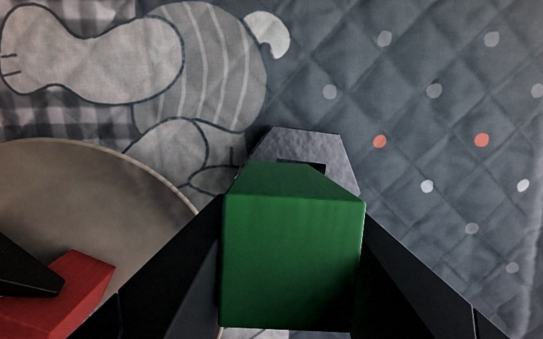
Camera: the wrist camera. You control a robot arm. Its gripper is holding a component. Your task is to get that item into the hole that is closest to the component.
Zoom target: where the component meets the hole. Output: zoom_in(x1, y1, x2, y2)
zoom_in(140, 49, 430, 339)
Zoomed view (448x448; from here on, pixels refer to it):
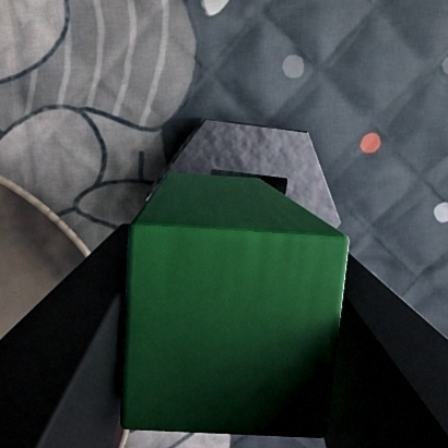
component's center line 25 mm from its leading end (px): [214, 245]
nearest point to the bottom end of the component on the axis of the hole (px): [258, 237]
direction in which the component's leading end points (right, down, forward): [-0.02, -0.13, 0.99]
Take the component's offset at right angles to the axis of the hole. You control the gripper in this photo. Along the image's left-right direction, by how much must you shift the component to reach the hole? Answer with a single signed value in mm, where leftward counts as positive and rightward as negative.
-14 mm
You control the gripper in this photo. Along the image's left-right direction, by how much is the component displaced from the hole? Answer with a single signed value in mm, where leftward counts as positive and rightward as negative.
+14 mm
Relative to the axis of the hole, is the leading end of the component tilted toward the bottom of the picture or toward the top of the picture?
down
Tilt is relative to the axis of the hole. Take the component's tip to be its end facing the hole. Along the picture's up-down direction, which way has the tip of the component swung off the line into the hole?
Downward
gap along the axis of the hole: 32 mm
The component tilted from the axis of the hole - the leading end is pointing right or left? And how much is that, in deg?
1° right
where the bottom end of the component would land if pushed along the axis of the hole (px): [205, 199]
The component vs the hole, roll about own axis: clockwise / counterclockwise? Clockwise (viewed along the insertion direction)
counterclockwise
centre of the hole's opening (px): [244, 211]
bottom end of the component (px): [210, 221]
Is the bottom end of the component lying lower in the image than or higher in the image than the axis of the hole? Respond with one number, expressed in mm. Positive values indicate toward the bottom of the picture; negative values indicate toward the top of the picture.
-5
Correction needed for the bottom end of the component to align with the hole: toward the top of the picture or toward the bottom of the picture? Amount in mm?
5 mm down
